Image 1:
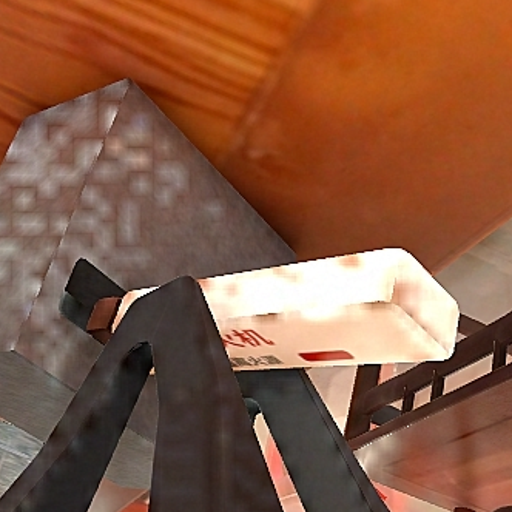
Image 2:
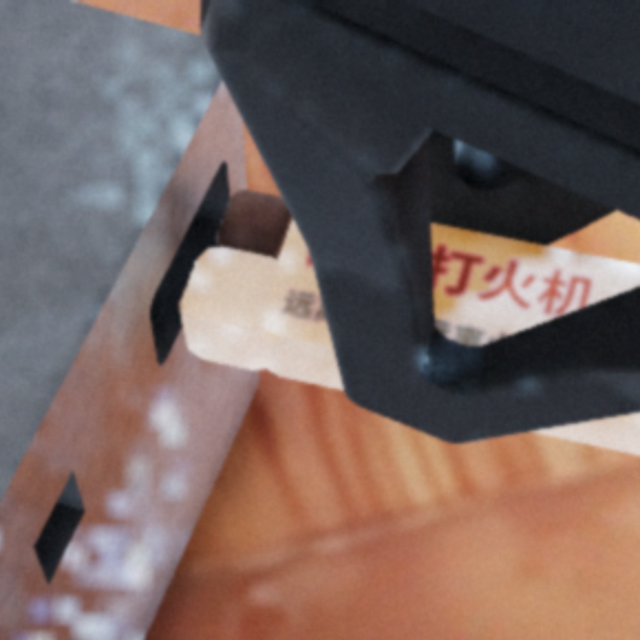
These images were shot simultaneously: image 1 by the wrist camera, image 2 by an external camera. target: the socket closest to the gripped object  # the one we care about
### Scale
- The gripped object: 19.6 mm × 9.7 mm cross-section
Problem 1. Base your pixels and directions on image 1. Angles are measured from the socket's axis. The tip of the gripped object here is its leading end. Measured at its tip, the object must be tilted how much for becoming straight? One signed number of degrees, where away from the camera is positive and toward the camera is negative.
-5°
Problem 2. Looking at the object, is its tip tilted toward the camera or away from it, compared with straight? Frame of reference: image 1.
away
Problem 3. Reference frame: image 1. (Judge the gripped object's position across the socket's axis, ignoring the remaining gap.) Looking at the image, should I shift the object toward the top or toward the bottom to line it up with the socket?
Shift it toward the top of the image.
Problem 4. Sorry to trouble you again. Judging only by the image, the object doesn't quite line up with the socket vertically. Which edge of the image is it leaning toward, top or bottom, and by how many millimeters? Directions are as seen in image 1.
Bottom, 5.7 mm
